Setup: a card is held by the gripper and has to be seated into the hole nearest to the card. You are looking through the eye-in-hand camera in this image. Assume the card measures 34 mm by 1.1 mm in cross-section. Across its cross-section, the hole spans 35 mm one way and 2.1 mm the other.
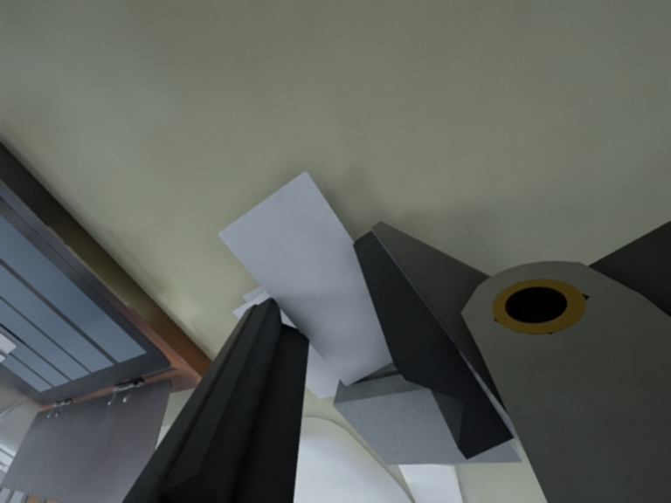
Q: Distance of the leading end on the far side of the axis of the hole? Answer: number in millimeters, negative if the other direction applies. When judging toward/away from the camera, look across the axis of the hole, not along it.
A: 2.5
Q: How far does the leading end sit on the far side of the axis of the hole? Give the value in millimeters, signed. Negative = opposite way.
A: 2.5
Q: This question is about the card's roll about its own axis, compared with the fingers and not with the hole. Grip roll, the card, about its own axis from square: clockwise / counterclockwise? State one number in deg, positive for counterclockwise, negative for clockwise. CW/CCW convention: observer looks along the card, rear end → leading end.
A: -1
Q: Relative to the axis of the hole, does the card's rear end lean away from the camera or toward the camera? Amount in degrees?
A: 1 deg toward
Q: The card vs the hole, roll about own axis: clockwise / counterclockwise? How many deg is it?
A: 19 deg counterclockwise
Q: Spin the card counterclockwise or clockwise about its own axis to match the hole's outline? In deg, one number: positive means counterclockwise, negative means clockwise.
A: -19
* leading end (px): (383, 365)
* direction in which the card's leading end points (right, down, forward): [0.55, 0.79, 0.27]
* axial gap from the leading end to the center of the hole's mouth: 2.5 mm
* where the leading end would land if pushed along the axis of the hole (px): (386, 369)
